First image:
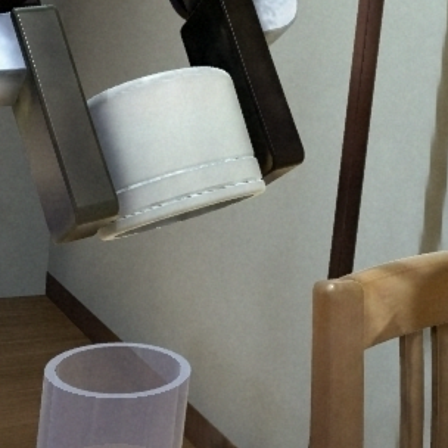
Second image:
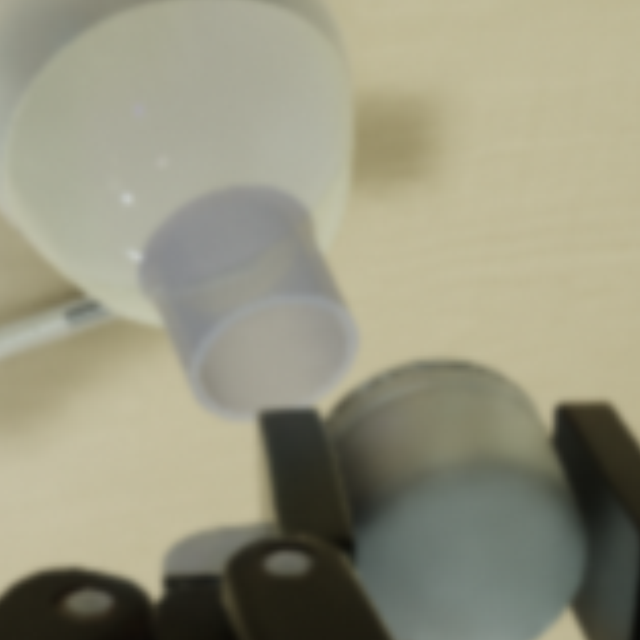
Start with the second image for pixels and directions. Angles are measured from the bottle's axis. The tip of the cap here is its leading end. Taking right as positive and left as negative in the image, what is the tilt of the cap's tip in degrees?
5°

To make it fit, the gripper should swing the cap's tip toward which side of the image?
Left

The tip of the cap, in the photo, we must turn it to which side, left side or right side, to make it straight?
left

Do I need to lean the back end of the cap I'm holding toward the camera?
No.

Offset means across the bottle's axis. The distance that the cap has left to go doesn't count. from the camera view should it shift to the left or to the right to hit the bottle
to the left

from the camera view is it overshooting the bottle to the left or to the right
to the right
